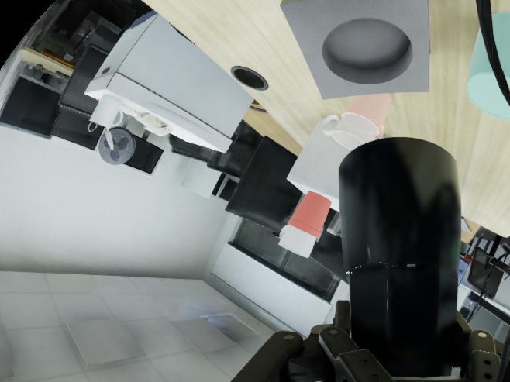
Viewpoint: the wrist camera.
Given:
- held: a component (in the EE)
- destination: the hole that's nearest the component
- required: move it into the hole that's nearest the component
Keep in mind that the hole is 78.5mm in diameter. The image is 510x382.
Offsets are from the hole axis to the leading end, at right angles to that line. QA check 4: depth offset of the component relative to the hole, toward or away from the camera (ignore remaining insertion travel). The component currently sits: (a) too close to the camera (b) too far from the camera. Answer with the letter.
b
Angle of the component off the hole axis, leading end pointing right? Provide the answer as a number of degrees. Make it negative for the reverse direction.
-1
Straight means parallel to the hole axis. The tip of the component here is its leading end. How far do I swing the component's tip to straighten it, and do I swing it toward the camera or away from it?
3°, toward the camera
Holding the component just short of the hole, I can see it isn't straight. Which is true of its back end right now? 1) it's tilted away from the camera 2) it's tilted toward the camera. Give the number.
2
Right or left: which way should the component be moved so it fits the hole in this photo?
left
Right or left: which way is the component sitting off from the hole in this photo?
right
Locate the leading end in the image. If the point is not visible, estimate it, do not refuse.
(399, 175)
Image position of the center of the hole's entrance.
(367, 53)
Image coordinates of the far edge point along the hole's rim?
(370, 84)
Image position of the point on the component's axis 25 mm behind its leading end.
(400, 209)
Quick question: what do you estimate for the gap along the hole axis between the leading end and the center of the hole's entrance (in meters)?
0.1304
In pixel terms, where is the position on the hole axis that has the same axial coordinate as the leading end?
(367, 172)
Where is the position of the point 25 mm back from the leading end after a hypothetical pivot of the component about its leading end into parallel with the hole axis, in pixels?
(399, 210)
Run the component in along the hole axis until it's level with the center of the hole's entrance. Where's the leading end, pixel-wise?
(391, 56)
